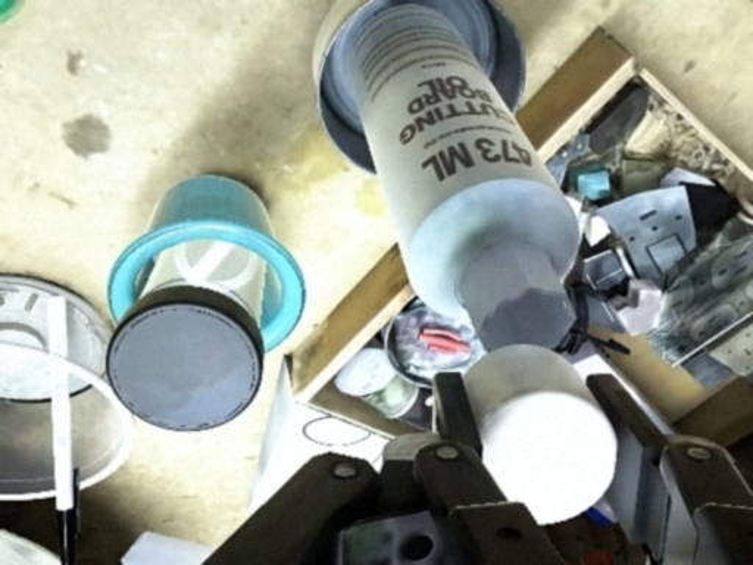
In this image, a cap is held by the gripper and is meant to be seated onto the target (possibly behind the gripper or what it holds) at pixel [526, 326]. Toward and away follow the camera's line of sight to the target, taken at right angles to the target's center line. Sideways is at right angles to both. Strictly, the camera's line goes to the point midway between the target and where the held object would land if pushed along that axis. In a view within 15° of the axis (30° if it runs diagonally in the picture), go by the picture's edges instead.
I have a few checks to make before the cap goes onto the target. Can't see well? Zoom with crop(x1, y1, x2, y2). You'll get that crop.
crop(320, 205, 680, 565)
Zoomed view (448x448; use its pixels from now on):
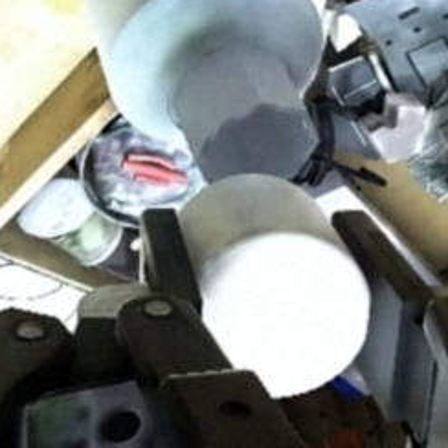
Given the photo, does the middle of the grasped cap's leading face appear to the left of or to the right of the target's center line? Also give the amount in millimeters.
9.5 mm left
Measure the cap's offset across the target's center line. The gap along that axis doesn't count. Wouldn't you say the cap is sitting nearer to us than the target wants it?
No
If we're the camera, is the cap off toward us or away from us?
away from us
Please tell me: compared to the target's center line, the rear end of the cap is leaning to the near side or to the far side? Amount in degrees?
26° to the near side
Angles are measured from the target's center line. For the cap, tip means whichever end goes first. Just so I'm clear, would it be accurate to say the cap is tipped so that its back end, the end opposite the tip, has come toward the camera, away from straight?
Yes
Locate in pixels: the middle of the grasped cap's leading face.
x=247, y=249
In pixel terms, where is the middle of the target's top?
x=257, y=151
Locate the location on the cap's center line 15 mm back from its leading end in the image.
x=264, y=287
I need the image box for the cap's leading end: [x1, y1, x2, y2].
[165, 173, 330, 321]
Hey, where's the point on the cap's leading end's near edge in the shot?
x=216, y=180
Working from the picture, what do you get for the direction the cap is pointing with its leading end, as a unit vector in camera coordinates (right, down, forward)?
[0.00, -0.29, 0.96]
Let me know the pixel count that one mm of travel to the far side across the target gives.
3.2
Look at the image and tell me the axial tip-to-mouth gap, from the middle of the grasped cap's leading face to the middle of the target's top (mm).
19.0
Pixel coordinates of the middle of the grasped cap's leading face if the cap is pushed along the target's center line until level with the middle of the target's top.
x=220, y=180
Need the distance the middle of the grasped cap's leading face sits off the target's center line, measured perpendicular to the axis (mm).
10.3
